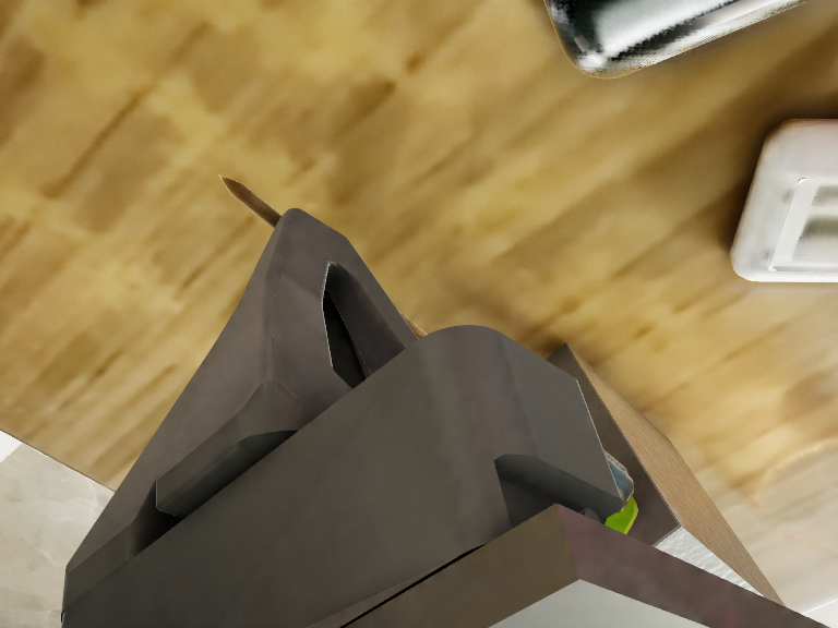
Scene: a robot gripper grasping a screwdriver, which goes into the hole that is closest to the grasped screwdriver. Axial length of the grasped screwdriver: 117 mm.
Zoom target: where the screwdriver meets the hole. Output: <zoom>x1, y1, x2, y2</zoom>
<zoom>510, 360, 720, 570</zoom>
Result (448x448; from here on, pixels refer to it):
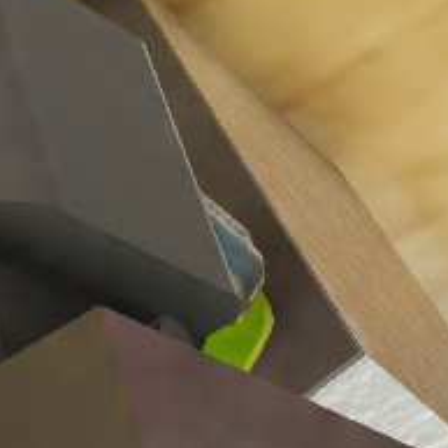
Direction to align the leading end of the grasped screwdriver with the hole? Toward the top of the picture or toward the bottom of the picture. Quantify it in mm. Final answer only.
7 mm down
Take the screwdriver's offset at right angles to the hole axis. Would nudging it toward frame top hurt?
Yes
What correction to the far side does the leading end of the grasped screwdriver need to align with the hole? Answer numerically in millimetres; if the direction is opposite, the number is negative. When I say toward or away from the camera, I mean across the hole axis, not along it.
1
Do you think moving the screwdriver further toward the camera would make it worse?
Yes
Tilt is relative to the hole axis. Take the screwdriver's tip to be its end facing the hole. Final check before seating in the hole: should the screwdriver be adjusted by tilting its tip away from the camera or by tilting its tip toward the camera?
It should be adjusted by tilting its tip 4° away from the camera.
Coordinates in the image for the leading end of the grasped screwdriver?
(229, 293)
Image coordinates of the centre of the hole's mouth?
(189, 339)
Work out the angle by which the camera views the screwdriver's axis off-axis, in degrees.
49
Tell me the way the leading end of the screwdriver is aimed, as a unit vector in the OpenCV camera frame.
[0.71, 0.58, 0.41]
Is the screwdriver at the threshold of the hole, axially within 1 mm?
yes
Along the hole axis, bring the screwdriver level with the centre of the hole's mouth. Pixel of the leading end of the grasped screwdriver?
(232, 295)
